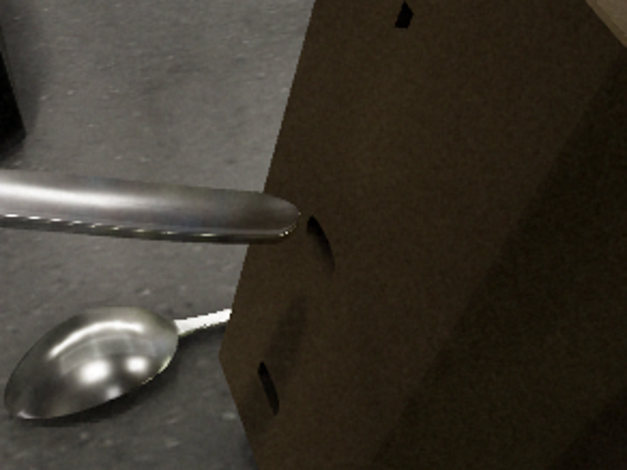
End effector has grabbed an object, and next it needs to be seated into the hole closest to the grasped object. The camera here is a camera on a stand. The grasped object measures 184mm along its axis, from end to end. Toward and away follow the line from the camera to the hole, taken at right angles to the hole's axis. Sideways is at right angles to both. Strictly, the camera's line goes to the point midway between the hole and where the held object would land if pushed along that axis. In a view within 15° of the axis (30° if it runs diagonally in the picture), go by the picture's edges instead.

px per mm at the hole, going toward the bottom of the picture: 6.4

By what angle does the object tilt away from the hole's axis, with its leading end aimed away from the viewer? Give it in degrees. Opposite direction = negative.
7
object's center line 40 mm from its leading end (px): (48, 204)
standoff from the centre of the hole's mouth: 8 mm

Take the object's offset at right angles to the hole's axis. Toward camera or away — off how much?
7 mm toward the camera.

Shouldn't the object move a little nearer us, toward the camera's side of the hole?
No
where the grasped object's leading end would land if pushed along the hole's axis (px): (341, 214)

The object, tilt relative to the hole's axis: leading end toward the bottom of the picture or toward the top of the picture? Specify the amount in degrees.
down, 3°

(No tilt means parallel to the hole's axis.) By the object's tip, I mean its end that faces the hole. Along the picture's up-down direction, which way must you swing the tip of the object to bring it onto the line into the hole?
Upward
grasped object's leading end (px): (295, 215)
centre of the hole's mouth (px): (320, 245)
